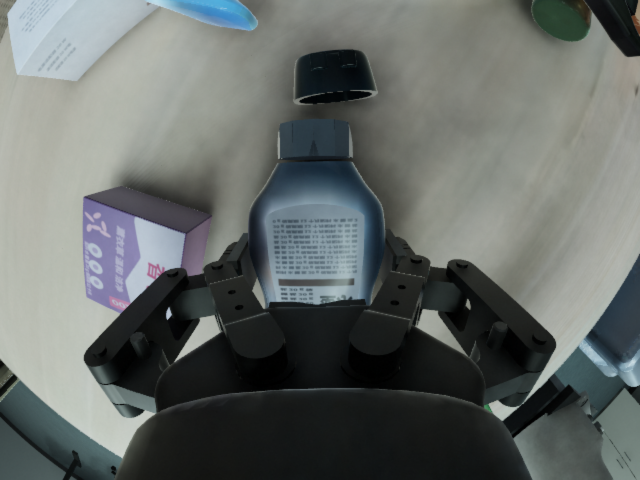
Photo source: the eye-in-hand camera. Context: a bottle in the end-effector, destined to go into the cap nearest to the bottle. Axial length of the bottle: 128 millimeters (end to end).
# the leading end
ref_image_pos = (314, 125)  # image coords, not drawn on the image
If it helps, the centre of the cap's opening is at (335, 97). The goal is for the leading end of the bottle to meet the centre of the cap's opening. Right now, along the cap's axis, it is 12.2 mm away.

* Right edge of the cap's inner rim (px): (371, 94)
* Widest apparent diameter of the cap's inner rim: 73 px
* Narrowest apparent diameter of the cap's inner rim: 10 px
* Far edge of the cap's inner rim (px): (334, 102)
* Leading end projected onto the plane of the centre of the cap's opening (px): (311, 100)
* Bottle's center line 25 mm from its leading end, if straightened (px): (320, 176)
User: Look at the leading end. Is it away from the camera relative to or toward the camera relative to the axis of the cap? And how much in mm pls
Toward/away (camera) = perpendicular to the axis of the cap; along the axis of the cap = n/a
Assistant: Unclear from this view: somewhere between 10.0 mm toward and 5.0 mm away. I'd look again from closer, or from another side.
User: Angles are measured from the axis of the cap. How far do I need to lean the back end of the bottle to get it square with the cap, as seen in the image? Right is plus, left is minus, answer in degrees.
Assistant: 6°
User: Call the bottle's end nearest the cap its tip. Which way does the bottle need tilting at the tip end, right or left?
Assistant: Left
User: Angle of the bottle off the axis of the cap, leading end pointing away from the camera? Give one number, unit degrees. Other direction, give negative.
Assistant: 7
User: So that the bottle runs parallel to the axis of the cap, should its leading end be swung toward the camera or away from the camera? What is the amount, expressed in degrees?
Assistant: 7 deg toward
